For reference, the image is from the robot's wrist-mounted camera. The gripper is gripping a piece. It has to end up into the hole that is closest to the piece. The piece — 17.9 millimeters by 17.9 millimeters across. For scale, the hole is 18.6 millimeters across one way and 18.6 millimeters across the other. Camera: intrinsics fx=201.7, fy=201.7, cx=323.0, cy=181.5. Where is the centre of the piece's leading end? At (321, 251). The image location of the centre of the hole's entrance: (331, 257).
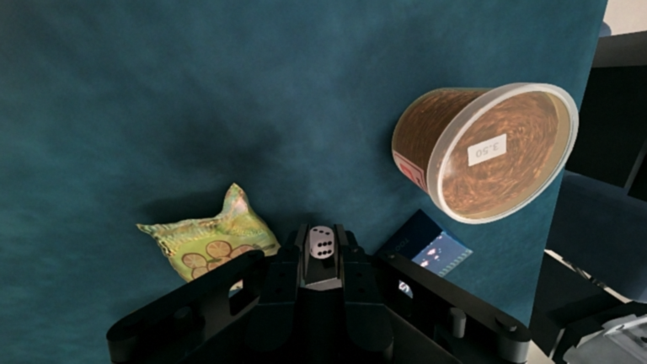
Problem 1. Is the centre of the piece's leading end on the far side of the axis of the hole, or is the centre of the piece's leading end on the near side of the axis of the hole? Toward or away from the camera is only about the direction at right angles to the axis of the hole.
near side
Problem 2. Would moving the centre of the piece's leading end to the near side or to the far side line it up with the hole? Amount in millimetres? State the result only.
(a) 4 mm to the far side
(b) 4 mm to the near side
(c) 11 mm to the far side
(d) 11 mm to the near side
a
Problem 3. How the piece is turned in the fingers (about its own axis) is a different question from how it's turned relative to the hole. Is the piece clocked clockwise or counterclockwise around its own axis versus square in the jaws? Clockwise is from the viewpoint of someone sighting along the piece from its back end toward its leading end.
counterclockwise
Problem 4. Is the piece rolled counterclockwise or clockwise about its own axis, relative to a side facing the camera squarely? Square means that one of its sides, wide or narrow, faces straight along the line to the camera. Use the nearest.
counterclockwise
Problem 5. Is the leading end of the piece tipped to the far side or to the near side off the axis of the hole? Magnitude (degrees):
near side, 9°
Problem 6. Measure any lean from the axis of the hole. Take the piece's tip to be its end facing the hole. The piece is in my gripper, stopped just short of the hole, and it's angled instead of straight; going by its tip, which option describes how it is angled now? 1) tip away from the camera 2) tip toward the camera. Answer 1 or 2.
2
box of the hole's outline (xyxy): [318, 247, 346, 269]
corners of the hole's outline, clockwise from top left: (318, 251), (338, 247), (346, 264), (324, 269)
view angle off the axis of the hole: 43°
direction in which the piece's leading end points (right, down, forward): [-0.01, 0.95, 0.30]
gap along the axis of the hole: 10 mm
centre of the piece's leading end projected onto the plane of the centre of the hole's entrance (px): (321, 261)
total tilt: 9°
